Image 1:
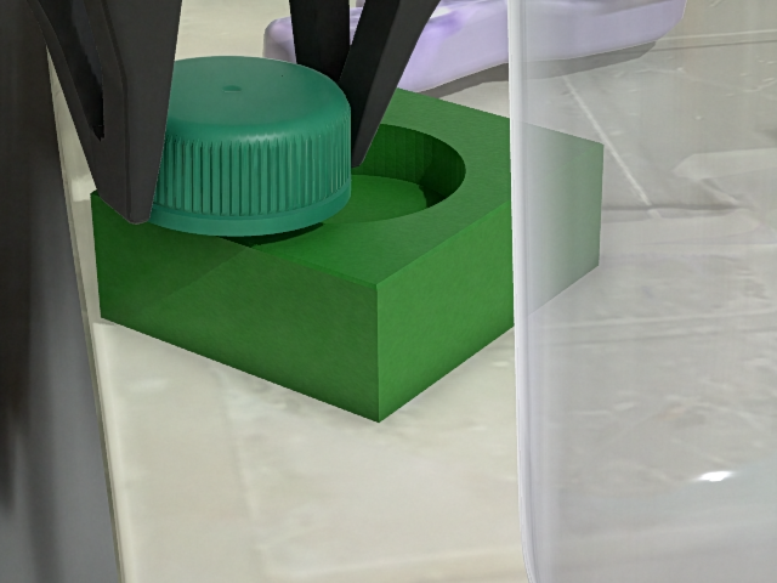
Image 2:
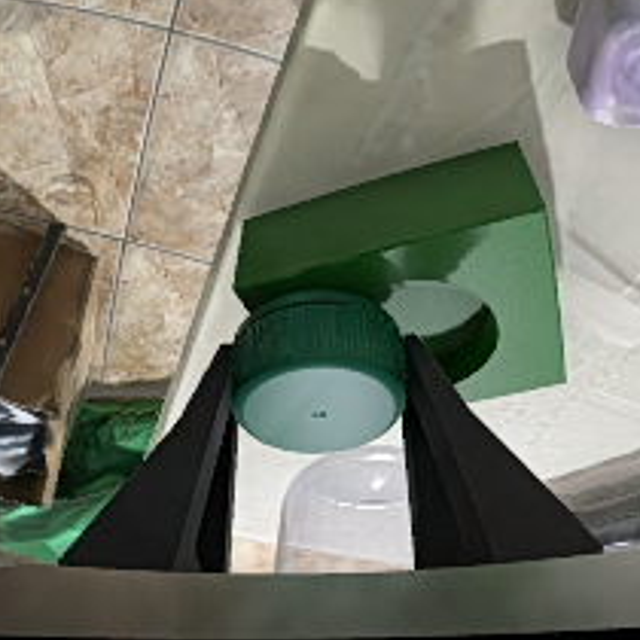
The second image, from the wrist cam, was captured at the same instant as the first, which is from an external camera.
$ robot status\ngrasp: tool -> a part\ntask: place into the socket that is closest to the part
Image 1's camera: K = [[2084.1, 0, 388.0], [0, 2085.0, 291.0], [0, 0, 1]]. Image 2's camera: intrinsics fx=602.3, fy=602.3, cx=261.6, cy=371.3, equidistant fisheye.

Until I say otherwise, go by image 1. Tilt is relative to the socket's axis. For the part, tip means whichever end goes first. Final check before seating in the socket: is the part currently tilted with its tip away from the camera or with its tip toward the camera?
It is tilted with its tip 2° toward the camera.
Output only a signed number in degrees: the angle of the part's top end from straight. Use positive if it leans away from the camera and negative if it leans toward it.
2
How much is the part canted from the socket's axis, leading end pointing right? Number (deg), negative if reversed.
-3
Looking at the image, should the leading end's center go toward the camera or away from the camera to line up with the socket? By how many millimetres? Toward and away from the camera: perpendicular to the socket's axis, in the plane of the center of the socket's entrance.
away, 11.9 mm
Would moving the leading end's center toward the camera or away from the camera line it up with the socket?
away
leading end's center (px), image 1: (232, 187)
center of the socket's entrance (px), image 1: (344, 170)
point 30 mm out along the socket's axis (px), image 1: (341, 19)
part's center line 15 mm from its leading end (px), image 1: (233, 110)
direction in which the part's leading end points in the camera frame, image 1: [-0.04, 0.90, 0.43]
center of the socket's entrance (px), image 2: (411, 343)
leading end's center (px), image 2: (317, 351)
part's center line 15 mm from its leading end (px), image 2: (320, 400)
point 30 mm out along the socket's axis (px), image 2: (419, 446)
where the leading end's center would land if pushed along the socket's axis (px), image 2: (318, 343)
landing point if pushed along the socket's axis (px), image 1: (233, 201)
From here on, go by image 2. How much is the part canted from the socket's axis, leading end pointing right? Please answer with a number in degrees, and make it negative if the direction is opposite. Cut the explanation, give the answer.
-4
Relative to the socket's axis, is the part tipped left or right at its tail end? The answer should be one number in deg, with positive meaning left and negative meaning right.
-4
